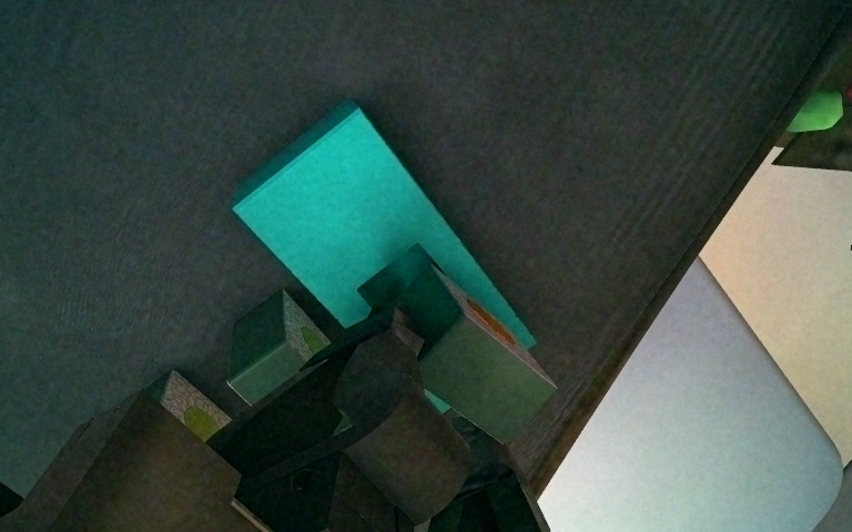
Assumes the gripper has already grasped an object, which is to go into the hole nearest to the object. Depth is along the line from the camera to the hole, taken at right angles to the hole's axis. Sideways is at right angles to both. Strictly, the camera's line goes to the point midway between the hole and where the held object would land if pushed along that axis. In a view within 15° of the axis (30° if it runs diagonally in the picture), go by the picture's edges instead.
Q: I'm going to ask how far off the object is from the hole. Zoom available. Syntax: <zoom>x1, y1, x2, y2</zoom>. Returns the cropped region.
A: <zoom>250, 130, 560, 440</zoom>
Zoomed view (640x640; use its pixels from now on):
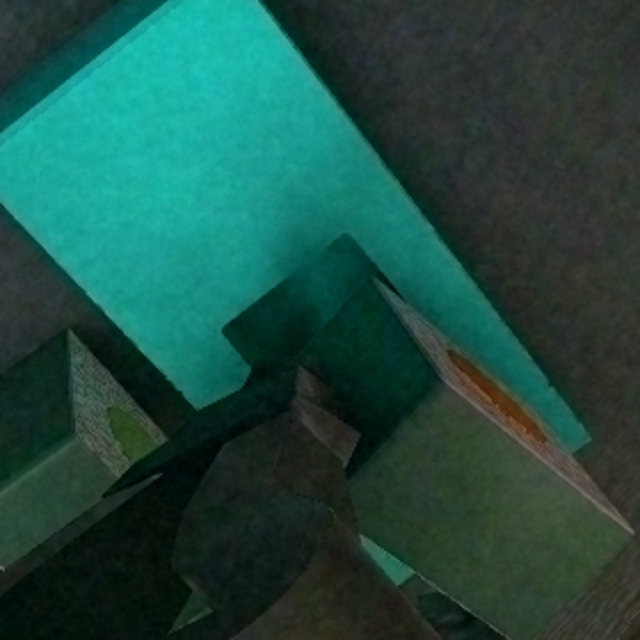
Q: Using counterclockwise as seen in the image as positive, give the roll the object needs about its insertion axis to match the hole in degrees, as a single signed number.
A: -11
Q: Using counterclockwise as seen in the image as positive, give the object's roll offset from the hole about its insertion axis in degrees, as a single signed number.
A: 11
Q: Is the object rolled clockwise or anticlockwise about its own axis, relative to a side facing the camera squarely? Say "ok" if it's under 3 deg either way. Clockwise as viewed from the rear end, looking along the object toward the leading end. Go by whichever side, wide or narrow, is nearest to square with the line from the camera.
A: Anticlockwise
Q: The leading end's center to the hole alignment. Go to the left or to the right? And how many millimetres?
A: Left, 4.7 mm
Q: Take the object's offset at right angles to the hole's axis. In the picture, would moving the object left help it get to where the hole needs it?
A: Yes
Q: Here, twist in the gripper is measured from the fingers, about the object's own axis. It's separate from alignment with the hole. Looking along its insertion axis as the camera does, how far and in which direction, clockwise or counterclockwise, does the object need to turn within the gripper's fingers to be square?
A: It needs to turn 13° clockwise in the fingers.
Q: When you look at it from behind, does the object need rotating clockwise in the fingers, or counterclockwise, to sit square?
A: clockwise
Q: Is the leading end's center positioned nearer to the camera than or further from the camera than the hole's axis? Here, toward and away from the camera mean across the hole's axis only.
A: Further
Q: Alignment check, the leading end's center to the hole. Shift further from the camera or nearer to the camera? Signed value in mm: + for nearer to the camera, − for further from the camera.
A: 5.3
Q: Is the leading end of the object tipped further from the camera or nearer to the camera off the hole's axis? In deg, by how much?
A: Further, 1 deg
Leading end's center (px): (409, 395)
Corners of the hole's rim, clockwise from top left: (217, 331), (348, 229), (493, 411), (371, 503)
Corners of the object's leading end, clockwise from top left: (369, 271), (537, 411), (445, 507), (272, 377)
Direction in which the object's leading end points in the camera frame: [-0.23, -0.34, 0.91]
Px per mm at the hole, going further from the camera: 5.9
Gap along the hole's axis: 3.6 mm
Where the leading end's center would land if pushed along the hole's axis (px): (403, 384)
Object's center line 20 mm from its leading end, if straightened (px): (447, 460)
